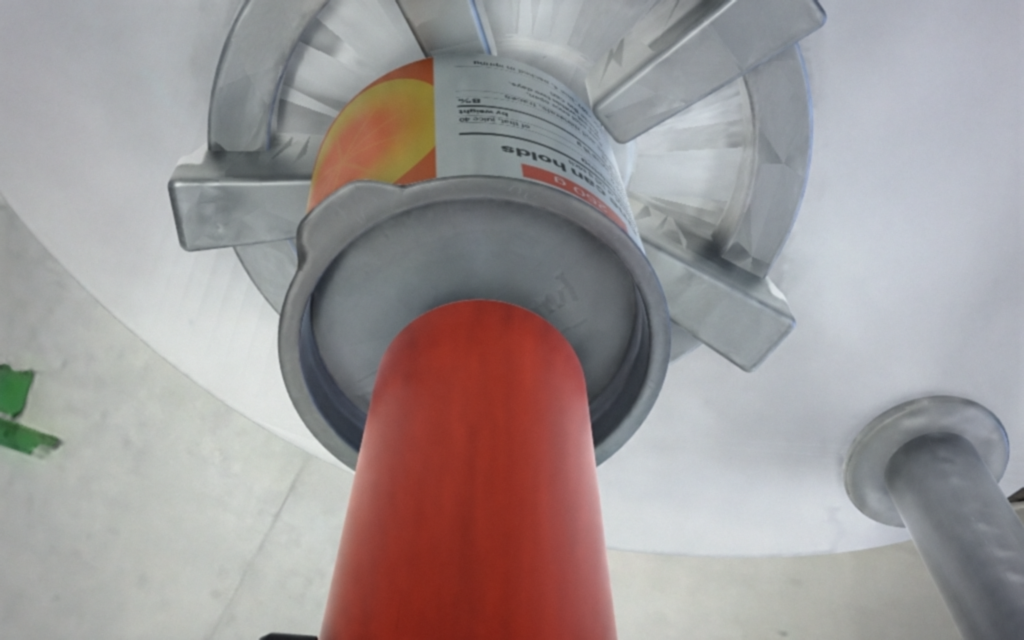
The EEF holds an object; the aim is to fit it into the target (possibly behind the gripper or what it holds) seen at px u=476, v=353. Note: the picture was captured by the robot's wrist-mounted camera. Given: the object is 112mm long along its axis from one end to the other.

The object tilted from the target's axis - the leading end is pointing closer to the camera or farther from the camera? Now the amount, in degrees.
7° farther
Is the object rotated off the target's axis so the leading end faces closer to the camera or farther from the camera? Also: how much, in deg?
7° farther
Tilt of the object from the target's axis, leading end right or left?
right
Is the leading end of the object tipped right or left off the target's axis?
right
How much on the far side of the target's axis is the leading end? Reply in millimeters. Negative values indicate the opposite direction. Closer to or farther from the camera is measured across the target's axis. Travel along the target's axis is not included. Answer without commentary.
+1.8
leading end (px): (480, 391)
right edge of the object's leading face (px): (585, 389)
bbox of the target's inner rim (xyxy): [301, 198, 648, 487]
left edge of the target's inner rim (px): (300, 358)
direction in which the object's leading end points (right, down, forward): [0.00, -0.43, 0.90]
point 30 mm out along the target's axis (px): (479, 466)
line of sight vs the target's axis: 34°
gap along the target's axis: 8.4 mm
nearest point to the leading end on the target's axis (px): (477, 382)
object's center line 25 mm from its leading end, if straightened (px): (483, 491)
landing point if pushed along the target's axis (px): (479, 362)
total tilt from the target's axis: 7°
